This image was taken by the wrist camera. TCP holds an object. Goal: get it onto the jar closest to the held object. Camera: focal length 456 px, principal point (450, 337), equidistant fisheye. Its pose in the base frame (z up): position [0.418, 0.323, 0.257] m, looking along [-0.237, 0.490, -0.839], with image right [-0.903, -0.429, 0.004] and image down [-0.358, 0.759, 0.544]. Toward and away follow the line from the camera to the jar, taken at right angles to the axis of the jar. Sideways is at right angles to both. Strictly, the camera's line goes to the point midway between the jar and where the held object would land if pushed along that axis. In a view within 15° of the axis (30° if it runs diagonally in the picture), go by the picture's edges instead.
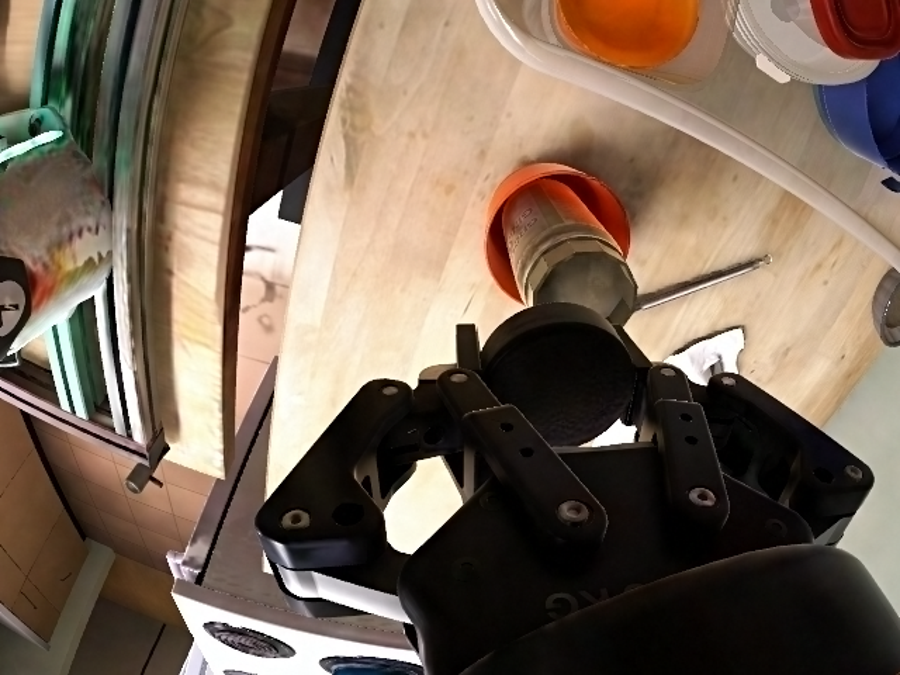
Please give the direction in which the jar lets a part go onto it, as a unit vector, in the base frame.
[0.00, 0.00, -1.00]

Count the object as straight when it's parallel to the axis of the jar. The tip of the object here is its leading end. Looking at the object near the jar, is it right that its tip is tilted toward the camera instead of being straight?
No

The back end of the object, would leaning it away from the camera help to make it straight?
Yes

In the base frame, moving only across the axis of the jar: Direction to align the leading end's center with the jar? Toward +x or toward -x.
-x

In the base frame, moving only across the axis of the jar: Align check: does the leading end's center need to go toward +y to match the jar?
No

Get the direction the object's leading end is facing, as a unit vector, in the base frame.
[-0.04, 0.06, -1.00]

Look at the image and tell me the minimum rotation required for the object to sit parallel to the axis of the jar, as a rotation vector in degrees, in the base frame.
[-4, -2, 0]

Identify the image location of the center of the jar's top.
(586, 301)

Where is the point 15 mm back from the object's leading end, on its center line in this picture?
(559, 395)

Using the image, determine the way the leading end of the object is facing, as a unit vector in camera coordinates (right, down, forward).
[0.00, -0.48, 0.88]

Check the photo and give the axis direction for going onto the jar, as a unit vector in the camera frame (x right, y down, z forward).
[0.00, -0.54, 0.84]

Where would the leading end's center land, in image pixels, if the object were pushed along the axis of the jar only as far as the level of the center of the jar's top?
(535, 318)
